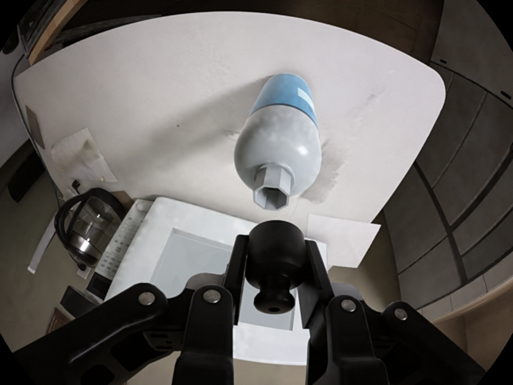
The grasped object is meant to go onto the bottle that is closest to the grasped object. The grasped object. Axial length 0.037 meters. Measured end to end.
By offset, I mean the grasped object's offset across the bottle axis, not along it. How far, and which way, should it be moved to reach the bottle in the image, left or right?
6 mm left
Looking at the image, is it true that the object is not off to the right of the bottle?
No
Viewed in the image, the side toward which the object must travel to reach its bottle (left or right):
Left
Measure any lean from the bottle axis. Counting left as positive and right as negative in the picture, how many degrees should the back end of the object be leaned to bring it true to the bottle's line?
4°
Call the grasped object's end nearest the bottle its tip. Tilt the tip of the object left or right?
Right
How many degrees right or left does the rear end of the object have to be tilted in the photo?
4° left.
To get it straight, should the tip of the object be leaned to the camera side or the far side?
Lean it 13° to the camera side.
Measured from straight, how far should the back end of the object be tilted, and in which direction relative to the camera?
13°, away from the camera
